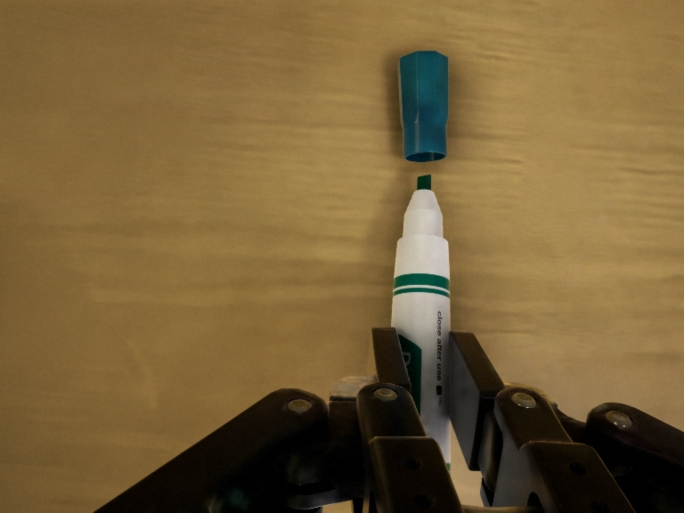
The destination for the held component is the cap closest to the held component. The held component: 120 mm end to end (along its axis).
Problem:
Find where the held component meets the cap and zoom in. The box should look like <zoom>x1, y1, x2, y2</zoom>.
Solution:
<zoom>360, 140, 490, 270</zoom>
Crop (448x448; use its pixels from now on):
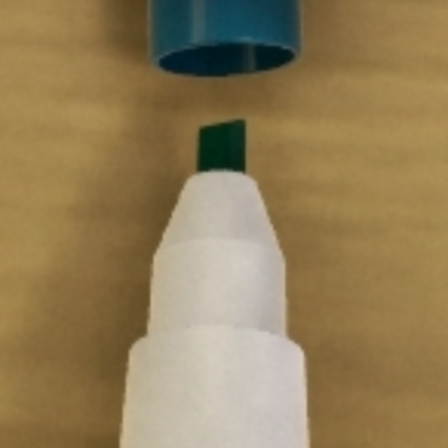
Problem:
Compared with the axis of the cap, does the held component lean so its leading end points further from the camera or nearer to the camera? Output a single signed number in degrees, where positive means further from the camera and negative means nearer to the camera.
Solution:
14
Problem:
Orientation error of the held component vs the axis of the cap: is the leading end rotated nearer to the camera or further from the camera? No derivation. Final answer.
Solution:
further
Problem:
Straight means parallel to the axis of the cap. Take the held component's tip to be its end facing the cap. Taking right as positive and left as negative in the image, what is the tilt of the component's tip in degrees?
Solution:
3°
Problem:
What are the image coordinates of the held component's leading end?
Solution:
(226, 114)
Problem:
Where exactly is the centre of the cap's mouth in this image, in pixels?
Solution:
(226, 59)
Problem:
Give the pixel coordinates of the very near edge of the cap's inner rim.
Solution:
(225, 43)
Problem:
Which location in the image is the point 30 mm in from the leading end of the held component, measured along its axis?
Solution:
(219, 416)
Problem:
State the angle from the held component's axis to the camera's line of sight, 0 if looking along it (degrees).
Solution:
64°
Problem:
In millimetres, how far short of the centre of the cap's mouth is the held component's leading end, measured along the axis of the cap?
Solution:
6 mm
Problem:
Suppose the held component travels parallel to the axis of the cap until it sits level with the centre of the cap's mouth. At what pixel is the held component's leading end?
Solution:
(224, 53)
